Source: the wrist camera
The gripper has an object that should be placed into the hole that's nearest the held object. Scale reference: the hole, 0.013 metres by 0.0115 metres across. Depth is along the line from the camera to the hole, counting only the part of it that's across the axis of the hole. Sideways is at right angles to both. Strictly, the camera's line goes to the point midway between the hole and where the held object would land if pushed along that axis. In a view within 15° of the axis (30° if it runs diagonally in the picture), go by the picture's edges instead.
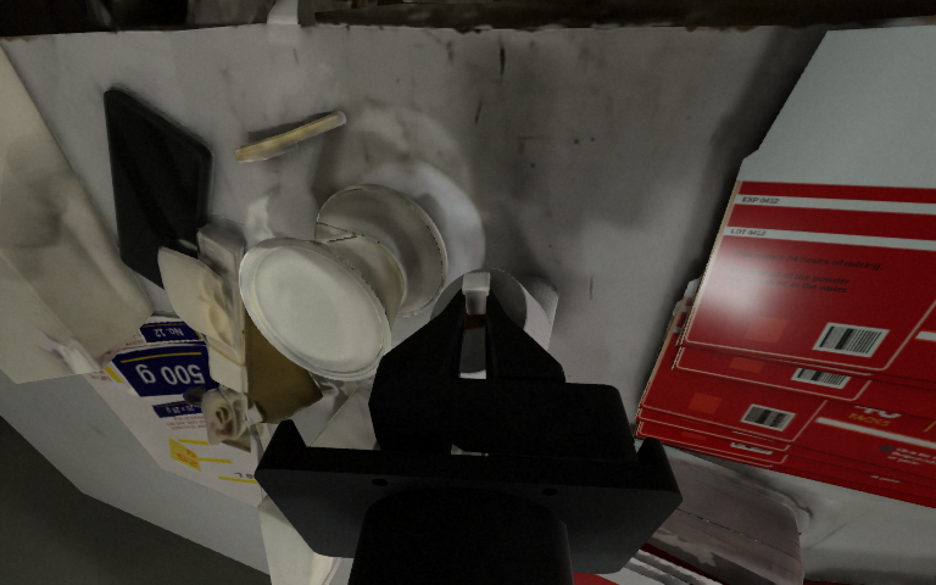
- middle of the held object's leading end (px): (476, 307)
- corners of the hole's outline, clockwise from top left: (464, 310), (485, 305), (485, 326), (463, 330)
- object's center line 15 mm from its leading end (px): (475, 293)
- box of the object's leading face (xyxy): [467, 298, 486, 315]
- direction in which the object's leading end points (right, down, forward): [0.04, 0.49, 0.87]
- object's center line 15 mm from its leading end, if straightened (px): (461, 295)
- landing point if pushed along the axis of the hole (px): (481, 311)

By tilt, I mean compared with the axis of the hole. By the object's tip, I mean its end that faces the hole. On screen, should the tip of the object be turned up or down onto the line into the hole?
up

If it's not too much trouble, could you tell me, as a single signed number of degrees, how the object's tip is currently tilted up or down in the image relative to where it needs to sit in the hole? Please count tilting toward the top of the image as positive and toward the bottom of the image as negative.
-20°

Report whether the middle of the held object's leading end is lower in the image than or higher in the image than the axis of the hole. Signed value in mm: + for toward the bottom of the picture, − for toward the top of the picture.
-5.1

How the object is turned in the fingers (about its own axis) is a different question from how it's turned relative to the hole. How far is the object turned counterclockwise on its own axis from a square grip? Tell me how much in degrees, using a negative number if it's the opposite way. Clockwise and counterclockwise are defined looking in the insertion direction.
-1

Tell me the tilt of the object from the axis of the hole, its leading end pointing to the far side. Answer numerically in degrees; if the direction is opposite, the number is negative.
19

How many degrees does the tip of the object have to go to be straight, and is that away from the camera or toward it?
19°, toward the camera
